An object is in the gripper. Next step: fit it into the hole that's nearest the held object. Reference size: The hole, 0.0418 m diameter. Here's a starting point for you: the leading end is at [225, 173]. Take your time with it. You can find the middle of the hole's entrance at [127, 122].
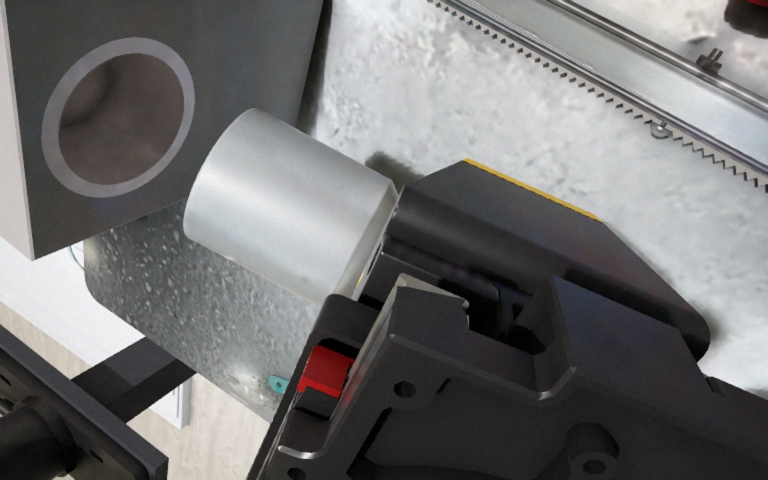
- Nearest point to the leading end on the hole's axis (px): [216, 179]

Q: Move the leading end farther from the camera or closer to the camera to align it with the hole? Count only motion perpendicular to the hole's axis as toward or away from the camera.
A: Closer

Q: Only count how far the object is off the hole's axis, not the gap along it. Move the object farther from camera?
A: No

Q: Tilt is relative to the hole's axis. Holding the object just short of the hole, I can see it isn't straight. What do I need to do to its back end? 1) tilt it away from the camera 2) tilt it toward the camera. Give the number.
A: 2

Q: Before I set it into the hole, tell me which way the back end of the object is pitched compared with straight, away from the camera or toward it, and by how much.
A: Away from the camera by 17°
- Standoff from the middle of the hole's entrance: 35.7 mm
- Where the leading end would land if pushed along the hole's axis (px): [137, 117]
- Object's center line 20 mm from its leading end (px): [288, 207]
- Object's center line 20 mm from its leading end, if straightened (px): [279, 208]
